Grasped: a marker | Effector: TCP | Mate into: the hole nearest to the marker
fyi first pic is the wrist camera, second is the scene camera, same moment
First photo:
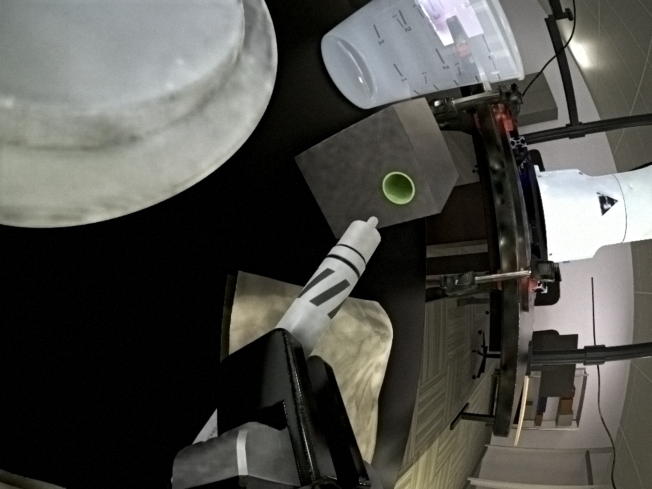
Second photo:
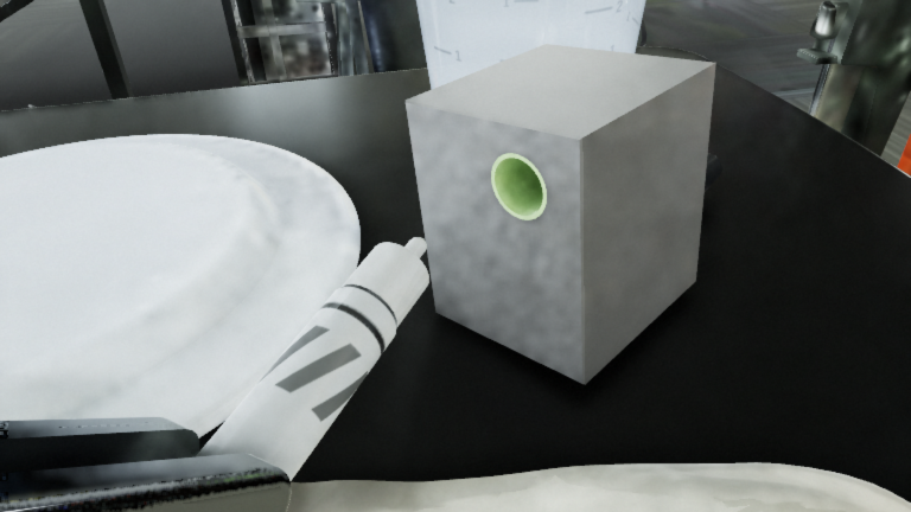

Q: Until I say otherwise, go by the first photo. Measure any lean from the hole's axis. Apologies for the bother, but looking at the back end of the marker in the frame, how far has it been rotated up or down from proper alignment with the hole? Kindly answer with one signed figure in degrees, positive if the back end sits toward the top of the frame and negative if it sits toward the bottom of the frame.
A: -18°

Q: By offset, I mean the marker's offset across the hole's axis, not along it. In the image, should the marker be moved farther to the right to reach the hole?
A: No

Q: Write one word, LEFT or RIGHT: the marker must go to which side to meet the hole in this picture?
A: LEFT
